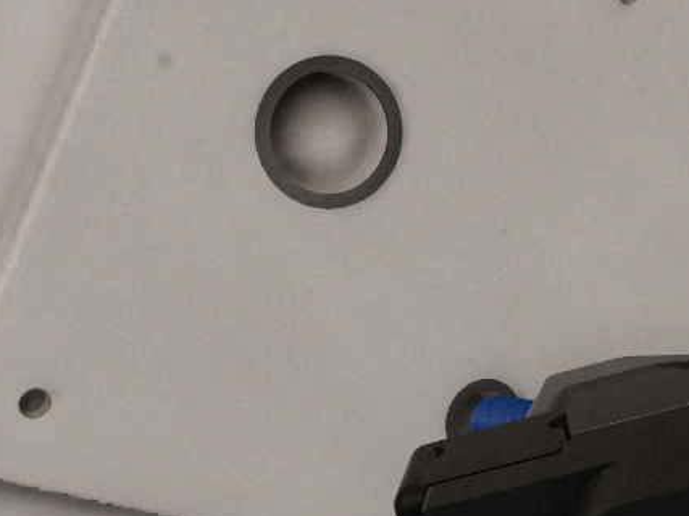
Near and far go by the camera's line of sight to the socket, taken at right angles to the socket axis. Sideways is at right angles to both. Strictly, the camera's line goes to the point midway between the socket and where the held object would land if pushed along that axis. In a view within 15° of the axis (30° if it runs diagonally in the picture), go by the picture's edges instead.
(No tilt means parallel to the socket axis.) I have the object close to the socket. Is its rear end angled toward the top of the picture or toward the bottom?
Top

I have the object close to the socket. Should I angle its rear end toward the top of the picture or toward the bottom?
Bottom

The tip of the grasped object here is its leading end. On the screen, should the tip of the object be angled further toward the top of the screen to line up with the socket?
Yes
